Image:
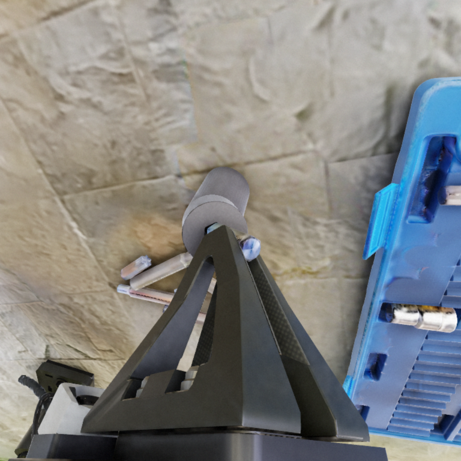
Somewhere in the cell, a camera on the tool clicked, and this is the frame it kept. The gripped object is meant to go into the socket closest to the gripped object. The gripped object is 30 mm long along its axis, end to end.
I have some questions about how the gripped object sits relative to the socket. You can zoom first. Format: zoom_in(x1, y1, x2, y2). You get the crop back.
zoom_in(160, 180, 260, 280)
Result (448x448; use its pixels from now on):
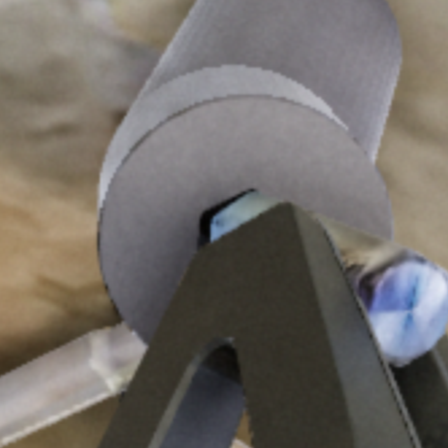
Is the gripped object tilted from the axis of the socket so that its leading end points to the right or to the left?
Left
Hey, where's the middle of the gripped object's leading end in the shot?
(248, 239)
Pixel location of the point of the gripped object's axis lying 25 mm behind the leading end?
(379, 297)
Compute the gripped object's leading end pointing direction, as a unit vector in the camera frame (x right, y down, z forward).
[-0.53, -0.21, 0.82]
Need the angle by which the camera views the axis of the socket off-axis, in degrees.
17.0 deg
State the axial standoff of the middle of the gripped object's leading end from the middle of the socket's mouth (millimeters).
1.9 mm
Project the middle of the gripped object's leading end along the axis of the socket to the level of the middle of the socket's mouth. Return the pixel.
(246, 235)
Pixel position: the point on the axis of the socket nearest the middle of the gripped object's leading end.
(250, 247)
